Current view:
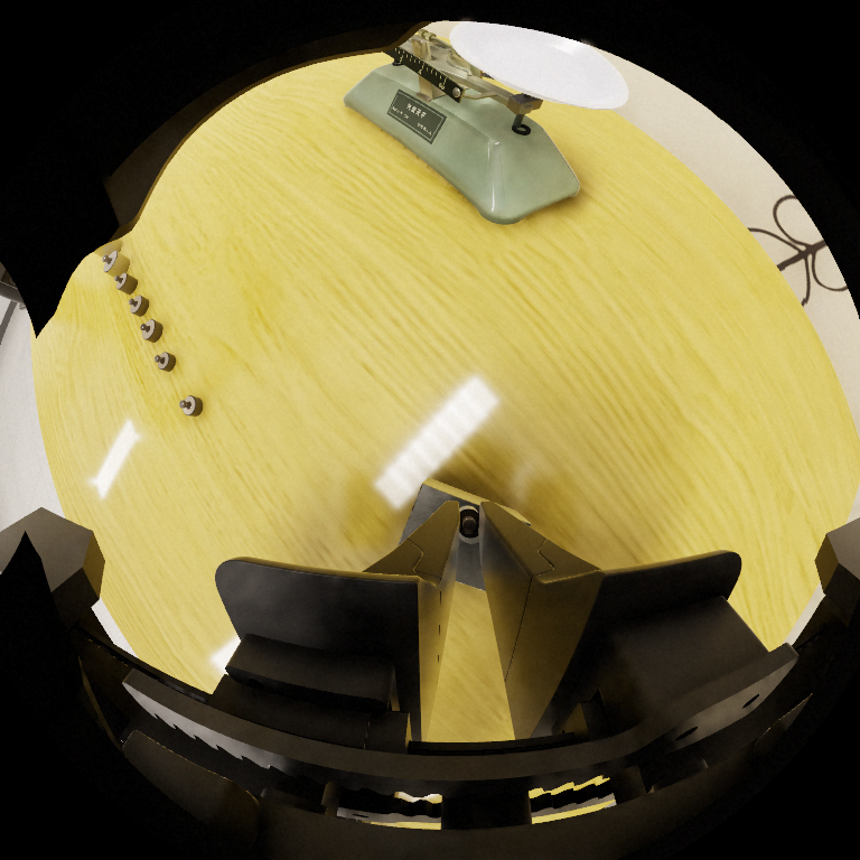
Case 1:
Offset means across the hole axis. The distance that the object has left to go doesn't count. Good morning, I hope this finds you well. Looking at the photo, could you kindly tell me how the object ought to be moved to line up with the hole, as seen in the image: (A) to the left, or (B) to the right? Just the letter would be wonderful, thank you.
B
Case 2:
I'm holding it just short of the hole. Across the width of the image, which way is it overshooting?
To the left.
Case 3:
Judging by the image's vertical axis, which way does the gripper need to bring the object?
Down
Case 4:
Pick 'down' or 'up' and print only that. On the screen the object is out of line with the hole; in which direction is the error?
up
